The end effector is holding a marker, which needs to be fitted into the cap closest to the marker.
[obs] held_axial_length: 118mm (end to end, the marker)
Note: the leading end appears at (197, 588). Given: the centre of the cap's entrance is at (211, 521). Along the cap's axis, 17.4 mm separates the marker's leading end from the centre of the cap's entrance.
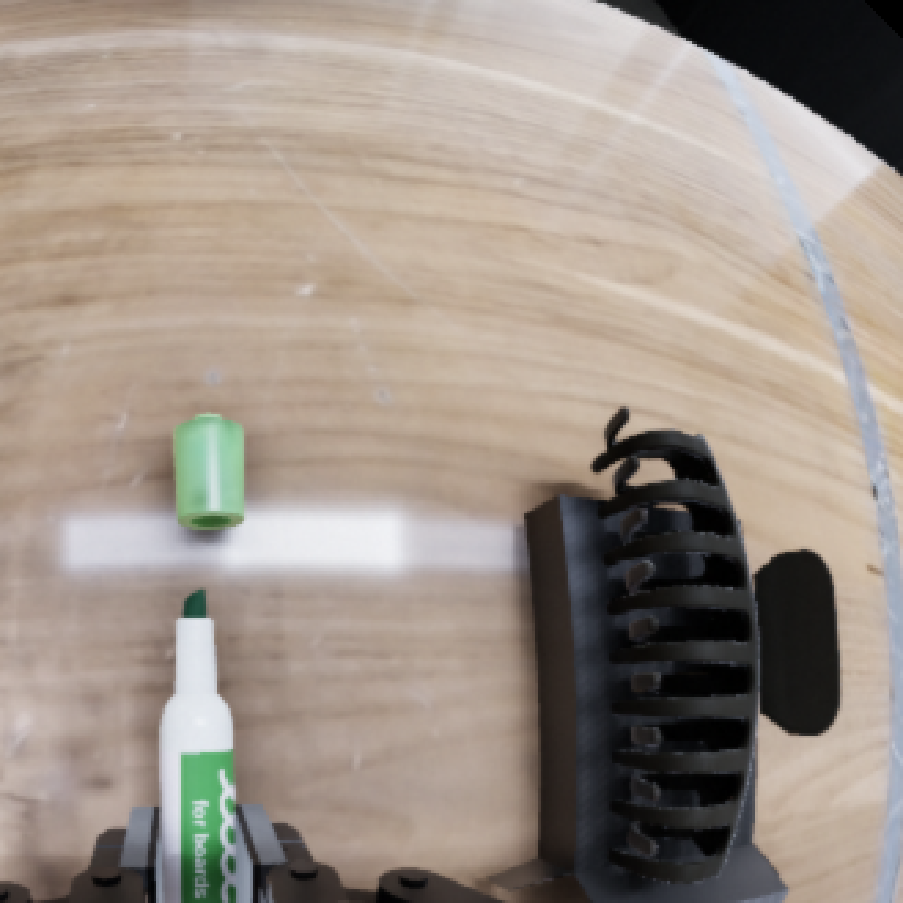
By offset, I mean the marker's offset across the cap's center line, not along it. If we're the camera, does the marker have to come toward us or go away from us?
away from us

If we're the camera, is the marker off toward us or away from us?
toward us

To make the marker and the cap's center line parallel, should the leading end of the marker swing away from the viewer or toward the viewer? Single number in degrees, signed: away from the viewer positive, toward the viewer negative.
3

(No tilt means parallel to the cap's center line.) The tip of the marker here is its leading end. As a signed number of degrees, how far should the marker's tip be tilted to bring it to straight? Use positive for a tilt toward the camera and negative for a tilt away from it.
-3°

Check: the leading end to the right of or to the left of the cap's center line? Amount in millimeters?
3.4 mm left

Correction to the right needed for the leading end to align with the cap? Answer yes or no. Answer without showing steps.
Yes
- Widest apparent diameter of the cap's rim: 41 px
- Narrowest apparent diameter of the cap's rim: 11 px
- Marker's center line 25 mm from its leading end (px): (199, 702)
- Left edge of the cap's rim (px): (190, 521)
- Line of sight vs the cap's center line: 74°
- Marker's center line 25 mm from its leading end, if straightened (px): (200, 702)
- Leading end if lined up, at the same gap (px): (213, 594)
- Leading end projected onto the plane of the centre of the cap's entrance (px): (196, 513)
